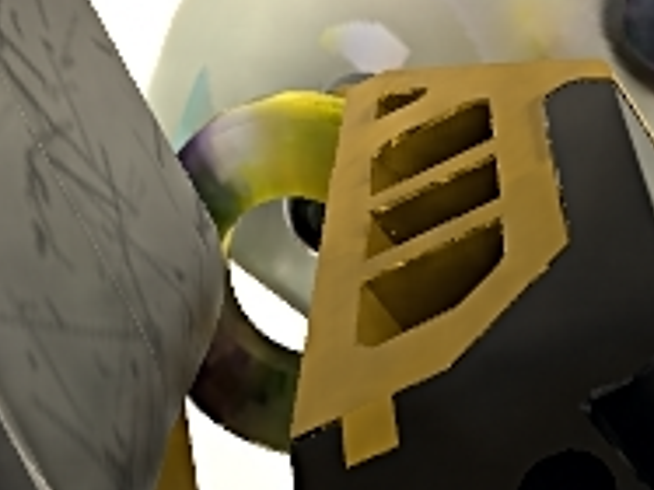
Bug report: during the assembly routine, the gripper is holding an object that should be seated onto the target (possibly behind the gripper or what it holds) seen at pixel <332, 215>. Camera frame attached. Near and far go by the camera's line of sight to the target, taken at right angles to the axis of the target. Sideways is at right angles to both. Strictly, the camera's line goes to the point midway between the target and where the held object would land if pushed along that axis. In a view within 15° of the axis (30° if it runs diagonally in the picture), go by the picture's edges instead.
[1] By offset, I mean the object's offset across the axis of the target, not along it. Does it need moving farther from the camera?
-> No.
